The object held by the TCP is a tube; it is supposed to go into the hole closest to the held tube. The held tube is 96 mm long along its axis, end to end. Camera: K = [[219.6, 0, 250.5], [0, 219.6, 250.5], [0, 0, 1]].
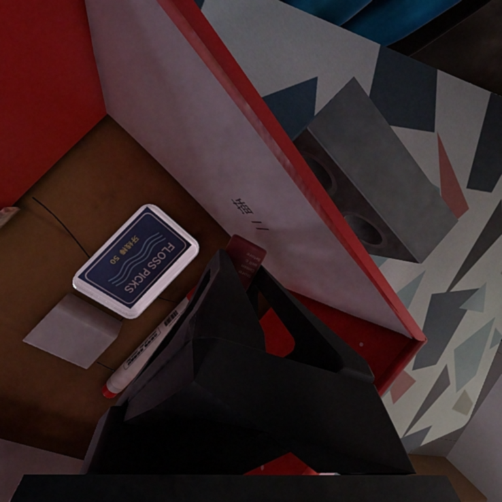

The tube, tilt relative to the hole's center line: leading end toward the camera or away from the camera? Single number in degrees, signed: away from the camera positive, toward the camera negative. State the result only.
-5
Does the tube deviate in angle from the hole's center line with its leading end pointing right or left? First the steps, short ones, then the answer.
Leading end at (251, 241)
10 mm back along its center line: (243, 256)
If it were straight, that would be at (239, 254)
The difference has a component of 4.2 px right
At about 1.73 px/mm, that's 4.2 / 1.73 = 2.4 mm
Its rear end leans asin(2.4 / 10) = 14° that way, so its leading end points left
Answer: Left
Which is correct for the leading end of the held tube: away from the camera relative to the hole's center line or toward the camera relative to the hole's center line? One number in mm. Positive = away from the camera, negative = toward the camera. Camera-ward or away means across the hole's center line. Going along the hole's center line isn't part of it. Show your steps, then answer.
Leading end at (251, 241), hole at (313, 174)
Gap along the axis ≈ 53.9 mm
Pushed straight in, it lands at (312, 174)
Its miss has a component of 0.3 px away from the camera
Scale that way ≈ 0.83 px/mm
Offset = 0.3 / 0.83 = 0.4 mm
Answer: 0.4
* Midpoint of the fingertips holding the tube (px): (234, 263)
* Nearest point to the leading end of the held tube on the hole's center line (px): (251, 241)
